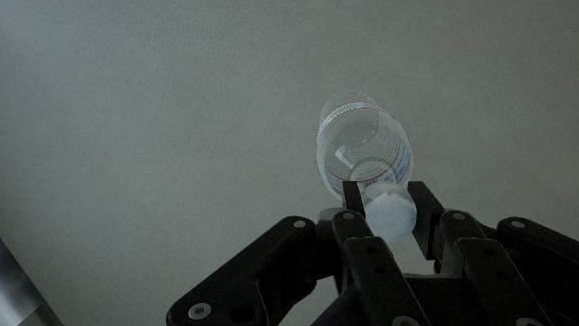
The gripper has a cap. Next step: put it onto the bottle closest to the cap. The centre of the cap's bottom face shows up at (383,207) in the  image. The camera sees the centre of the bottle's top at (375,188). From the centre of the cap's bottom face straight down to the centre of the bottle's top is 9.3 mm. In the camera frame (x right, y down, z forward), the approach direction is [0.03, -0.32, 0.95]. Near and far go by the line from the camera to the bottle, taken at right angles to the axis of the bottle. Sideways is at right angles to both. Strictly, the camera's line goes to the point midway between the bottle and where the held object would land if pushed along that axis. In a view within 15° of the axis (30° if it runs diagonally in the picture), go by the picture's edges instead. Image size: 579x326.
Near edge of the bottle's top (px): (368,169)
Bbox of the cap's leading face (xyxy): [354, 180, 412, 233]
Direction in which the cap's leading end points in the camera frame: [0.02, -0.33, 0.94]
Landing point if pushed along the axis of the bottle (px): (380,199)
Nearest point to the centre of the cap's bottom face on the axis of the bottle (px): (378,196)
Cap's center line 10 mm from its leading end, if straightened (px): (387,217)
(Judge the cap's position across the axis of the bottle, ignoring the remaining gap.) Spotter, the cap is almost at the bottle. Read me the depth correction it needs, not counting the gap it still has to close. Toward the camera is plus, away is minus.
+6.7 mm
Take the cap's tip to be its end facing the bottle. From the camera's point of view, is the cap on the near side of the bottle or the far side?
The far side.
